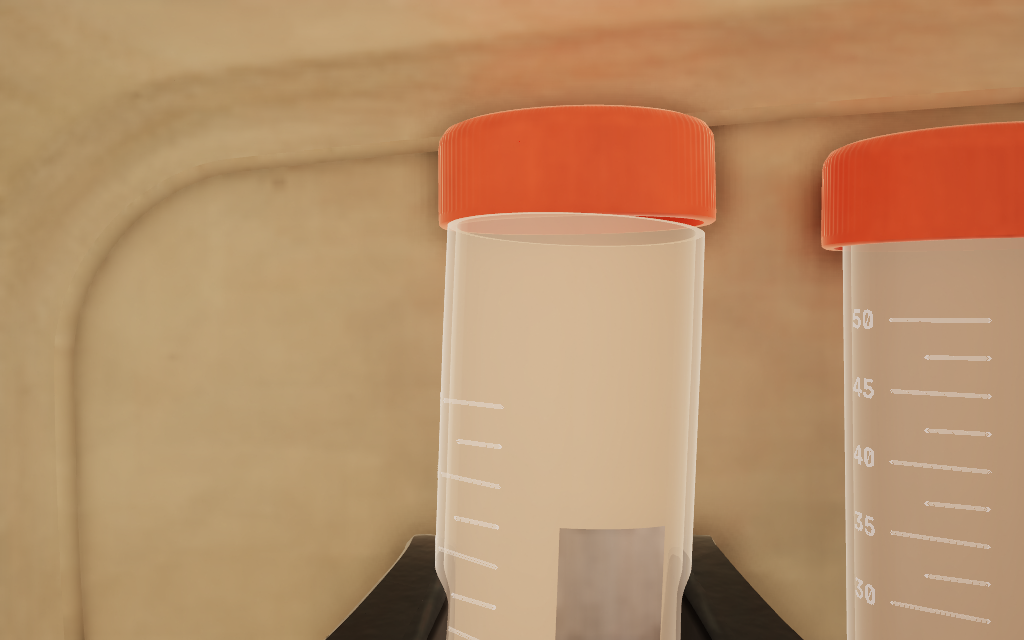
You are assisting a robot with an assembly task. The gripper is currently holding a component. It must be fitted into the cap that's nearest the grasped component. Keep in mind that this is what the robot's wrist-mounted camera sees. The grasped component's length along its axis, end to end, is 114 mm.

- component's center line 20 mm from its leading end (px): (568, 402)
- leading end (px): (575, 231)
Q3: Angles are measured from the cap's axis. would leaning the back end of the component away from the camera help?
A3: yes
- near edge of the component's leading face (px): (575, 212)
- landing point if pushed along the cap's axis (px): (575, 219)
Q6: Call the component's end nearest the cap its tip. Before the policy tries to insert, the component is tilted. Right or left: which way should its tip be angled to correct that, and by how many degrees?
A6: Left, 3 degrees
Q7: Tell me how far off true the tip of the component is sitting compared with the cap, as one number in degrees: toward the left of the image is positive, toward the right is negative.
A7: -3°
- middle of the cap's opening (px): (576, 226)
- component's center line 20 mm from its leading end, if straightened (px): (577, 401)
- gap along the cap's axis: 1.3 mm
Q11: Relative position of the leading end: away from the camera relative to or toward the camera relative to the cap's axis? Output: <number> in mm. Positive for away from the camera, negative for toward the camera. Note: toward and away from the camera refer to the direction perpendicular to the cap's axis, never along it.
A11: -10.1
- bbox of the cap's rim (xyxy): [450, 215, 704, 234]
